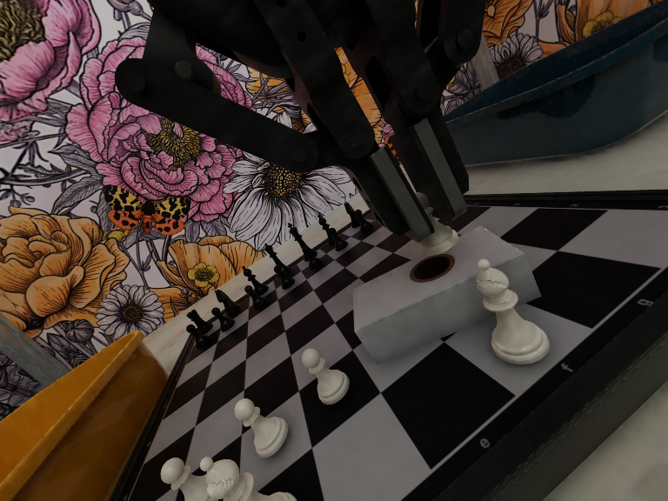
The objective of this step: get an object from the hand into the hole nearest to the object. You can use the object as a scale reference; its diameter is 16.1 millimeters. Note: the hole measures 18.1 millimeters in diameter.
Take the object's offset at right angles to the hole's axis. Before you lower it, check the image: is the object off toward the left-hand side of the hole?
No

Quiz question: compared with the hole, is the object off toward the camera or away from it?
Toward it
